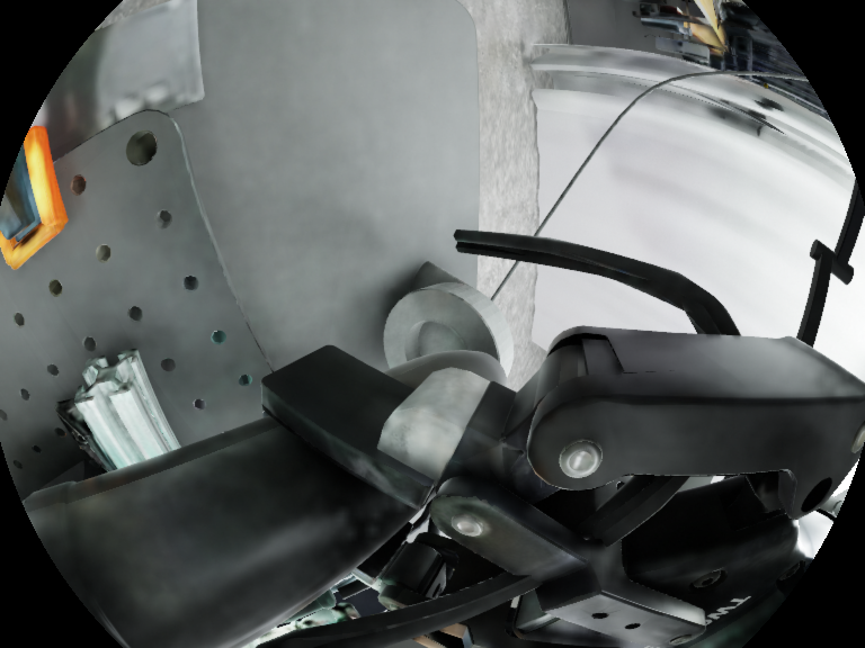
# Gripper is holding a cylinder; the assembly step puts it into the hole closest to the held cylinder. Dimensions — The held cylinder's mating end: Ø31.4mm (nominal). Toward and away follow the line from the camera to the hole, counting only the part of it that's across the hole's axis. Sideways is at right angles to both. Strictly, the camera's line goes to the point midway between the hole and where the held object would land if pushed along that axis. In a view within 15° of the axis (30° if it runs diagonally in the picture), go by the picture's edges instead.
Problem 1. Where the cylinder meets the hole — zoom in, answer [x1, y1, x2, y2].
[230, 230, 640, 640]
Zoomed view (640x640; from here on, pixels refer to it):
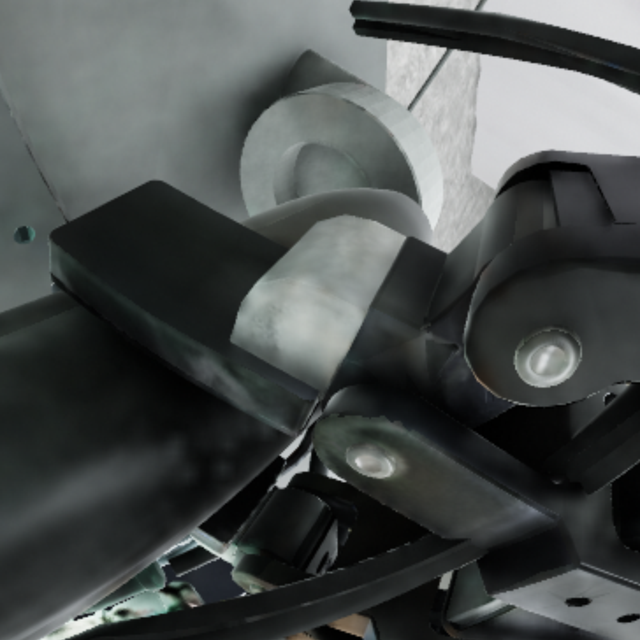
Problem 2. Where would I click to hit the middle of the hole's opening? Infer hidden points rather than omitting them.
(320, 198)
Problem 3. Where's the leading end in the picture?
(392, 232)
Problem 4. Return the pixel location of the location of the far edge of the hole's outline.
(288, 226)
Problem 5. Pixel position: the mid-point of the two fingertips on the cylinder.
(94, 326)
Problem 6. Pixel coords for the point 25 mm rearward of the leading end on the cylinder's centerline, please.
(347, 265)
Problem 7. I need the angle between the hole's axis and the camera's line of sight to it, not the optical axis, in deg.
39
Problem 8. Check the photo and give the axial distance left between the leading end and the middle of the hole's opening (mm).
6.0
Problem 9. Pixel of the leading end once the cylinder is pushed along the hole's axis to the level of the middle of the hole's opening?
(401, 224)
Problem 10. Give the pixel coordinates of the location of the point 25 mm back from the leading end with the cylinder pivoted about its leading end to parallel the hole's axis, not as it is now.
(349, 275)
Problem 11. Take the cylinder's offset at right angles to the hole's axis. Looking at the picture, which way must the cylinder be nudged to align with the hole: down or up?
Up
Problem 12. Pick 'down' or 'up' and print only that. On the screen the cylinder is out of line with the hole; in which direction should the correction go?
up
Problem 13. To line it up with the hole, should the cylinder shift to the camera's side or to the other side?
the other side
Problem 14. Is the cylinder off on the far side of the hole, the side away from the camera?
No
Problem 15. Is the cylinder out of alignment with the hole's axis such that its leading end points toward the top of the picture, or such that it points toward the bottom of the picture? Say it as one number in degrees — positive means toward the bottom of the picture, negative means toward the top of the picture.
5
